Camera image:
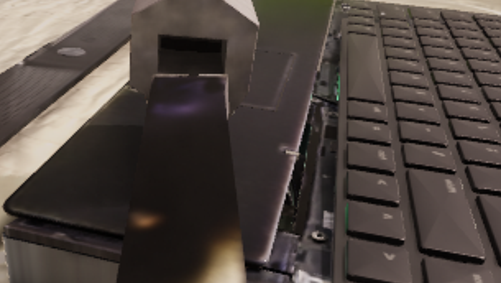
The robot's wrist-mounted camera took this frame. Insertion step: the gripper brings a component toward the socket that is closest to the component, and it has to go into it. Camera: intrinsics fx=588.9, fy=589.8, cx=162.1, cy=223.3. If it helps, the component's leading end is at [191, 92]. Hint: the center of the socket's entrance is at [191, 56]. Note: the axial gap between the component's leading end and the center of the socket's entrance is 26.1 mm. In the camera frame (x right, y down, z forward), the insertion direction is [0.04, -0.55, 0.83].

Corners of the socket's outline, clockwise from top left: [158, 34], [228, 39], [223, 77], [155, 72]
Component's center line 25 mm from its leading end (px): [189, 143]
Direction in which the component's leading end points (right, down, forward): [0.05, -0.57, 0.82]
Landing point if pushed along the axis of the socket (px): [191, 55]
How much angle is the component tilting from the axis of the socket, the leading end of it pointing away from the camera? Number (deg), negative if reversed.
-1
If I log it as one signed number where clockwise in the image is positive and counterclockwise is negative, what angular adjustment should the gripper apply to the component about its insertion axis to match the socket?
7°
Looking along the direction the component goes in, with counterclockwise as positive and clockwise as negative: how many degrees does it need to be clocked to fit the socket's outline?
-7°
